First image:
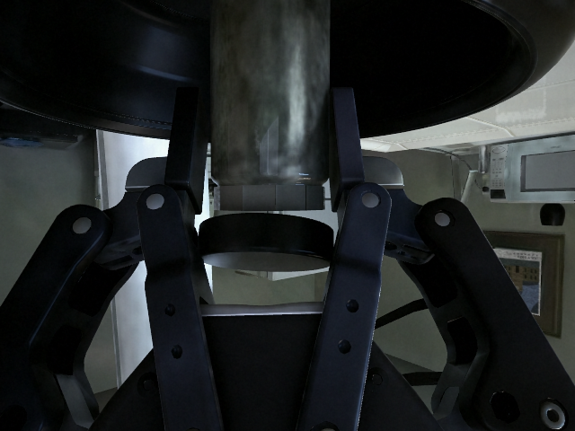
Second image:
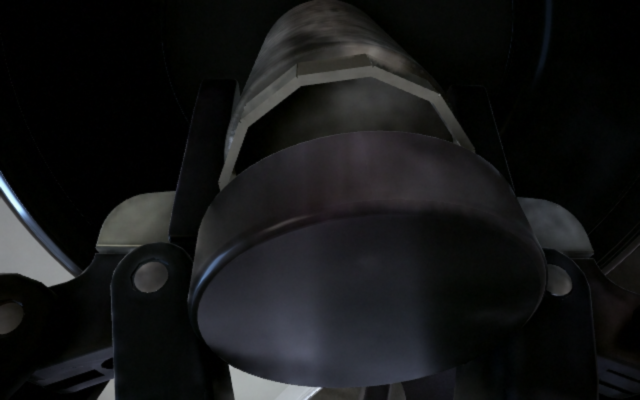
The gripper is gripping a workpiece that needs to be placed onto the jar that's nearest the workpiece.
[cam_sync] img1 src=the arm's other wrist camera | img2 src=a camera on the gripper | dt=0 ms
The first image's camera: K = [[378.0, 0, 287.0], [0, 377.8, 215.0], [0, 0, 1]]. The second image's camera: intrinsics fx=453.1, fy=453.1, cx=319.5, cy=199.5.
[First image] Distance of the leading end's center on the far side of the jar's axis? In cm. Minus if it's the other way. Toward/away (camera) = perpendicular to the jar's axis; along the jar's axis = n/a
-0.55
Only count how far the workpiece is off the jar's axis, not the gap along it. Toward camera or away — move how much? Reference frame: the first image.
5.5 mm away from the camera.
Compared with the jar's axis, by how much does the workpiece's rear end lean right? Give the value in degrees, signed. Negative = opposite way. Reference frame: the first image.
-3
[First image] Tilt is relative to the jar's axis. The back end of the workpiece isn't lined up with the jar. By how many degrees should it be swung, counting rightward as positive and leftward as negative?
+3°
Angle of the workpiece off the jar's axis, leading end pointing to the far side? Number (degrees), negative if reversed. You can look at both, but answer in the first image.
18
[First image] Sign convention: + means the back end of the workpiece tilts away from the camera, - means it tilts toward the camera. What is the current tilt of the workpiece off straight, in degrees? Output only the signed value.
-18
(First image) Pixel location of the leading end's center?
[267, 230]
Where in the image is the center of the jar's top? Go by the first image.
[270, 209]
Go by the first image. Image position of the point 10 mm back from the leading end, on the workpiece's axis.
[265, 260]
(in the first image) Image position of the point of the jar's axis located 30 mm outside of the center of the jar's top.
[270, 294]
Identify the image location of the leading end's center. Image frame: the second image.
[357, 253]
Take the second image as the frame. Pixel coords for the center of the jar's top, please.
[348, 196]
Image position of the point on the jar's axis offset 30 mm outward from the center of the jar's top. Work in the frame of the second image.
[376, 350]
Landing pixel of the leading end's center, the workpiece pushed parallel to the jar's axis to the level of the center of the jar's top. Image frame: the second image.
[352, 227]
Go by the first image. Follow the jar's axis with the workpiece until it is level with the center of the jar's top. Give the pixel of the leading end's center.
[267, 210]
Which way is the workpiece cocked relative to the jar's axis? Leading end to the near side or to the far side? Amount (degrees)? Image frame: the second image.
Near side, 18 degrees
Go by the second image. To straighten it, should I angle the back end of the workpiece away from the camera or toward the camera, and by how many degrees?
Toward the camera, 18 degrees
